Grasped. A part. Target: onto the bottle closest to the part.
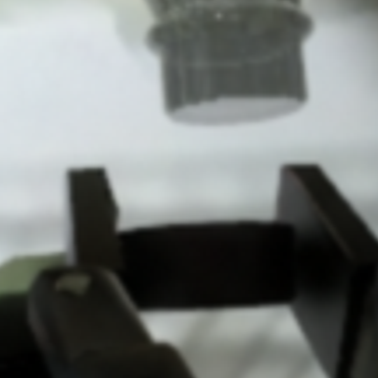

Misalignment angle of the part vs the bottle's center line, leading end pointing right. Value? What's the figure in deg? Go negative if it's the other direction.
1
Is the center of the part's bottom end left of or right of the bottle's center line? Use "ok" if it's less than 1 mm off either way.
left
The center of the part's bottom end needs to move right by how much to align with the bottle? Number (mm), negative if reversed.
6.6
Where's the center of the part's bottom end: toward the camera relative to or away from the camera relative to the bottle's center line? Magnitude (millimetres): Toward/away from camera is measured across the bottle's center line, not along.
Can't tell exactly from this view: probably between 13.0 mm toward and 0.0 mm. A closer look or another angle would help.
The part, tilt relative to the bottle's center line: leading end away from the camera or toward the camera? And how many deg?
1° away
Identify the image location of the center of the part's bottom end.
[203, 231]
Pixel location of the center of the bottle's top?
[235, 112]
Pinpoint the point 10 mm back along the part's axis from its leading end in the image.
[205, 292]
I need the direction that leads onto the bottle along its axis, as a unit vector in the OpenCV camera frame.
[-0.02, -0.97, 0.25]
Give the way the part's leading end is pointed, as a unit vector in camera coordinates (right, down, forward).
[-0.01, -0.97, 0.25]
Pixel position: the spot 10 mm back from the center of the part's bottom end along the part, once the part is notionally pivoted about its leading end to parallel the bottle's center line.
[206, 292]
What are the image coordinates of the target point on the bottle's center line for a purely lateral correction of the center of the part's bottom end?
[243, 229]
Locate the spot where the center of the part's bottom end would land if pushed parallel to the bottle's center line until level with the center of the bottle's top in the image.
[196, 113]
